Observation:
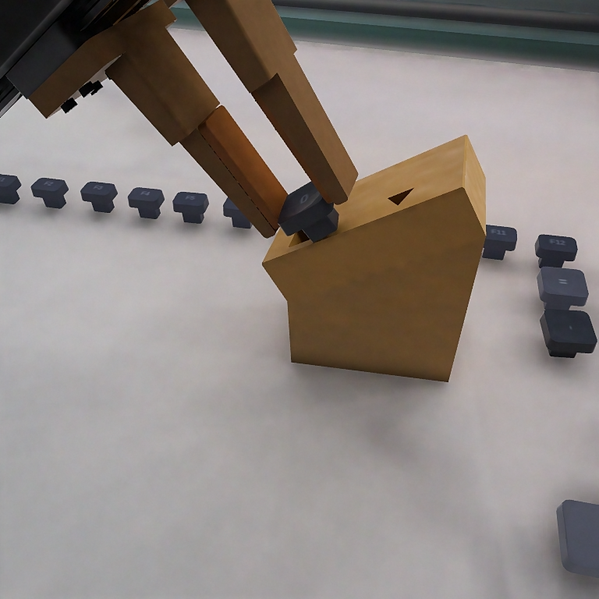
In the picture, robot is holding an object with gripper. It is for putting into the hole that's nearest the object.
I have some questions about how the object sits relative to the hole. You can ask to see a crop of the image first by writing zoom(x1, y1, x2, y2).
zoom(270, 150, 410, 290)
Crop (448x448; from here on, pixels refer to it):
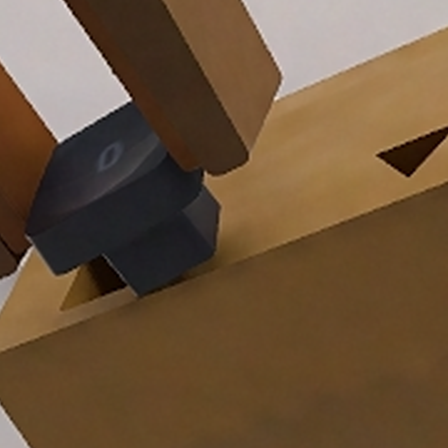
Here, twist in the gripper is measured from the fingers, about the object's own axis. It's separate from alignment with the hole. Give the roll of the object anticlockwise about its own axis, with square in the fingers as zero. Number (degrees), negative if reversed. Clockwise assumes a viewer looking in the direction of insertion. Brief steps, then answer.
Across its leading end, its midline runs from [139, 270] to [218, 228]
Square in the fingers, that would run from [140, 266] to [217, 232]
So it's rolled about 7° anticlockwise
Answer: 7
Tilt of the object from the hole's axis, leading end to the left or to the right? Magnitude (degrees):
7° right
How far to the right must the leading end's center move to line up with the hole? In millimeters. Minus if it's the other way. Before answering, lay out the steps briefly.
Leading end at [178, 249], hole at [112, 270]
Gap along the axis ≈ 1.3 mm
Pushed straight in, it lands at [185, 261]
Its miss has a component of 67.1 px to the right
Scale that way ≈ 10.87 px/mm
Offset = 67.1 / 10.87 = 6.2 mm
Answer: -6.2
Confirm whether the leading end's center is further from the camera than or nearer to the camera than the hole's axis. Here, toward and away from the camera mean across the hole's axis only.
Nearer
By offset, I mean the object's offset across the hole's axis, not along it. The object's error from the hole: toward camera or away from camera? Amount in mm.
Toward camera, 8.0 mm.
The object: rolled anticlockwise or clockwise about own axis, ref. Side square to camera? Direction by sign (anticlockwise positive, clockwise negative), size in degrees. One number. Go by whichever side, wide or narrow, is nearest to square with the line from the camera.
-25
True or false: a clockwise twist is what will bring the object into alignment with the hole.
True
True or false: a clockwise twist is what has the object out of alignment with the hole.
False
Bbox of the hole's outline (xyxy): [57, 227, 165, 313]
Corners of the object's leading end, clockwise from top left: [144, 243], [221, 201], [215, 256], [135, 298]
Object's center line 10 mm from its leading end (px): [113, 169]
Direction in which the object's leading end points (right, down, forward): [0.59, 0.64, 0.49]
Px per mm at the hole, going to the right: 10.6
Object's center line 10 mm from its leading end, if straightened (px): [123, 158]
